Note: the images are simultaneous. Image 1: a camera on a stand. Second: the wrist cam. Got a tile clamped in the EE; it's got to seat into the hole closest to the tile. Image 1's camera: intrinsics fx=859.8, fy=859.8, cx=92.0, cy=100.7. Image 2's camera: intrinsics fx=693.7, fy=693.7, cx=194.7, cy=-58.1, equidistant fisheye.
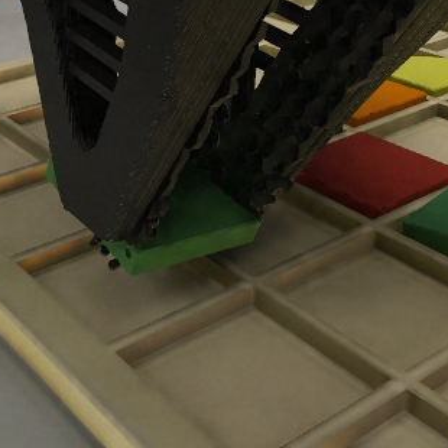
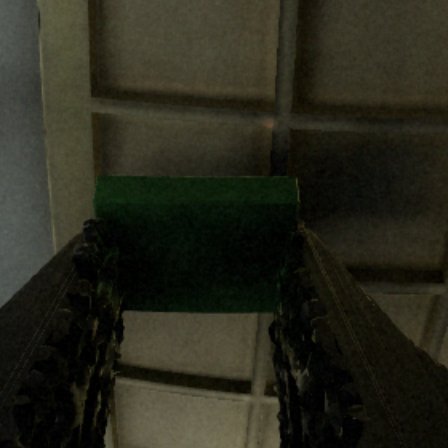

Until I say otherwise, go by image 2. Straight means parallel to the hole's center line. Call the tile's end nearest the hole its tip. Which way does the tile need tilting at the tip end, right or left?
Right
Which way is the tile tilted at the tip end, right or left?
Left
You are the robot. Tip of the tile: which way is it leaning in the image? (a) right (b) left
b
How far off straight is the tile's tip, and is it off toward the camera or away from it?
13°, toward the camera
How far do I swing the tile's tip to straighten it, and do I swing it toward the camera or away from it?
13°, away from the camera
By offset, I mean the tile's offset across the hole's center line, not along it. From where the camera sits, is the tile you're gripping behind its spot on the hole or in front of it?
In front
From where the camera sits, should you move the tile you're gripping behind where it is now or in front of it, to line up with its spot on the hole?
Behind
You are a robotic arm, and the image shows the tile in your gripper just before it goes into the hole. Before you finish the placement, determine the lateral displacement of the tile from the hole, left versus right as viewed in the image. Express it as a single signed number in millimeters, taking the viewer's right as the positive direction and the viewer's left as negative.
+4.7 mm
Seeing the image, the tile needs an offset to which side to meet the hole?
The left
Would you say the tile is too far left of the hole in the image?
No
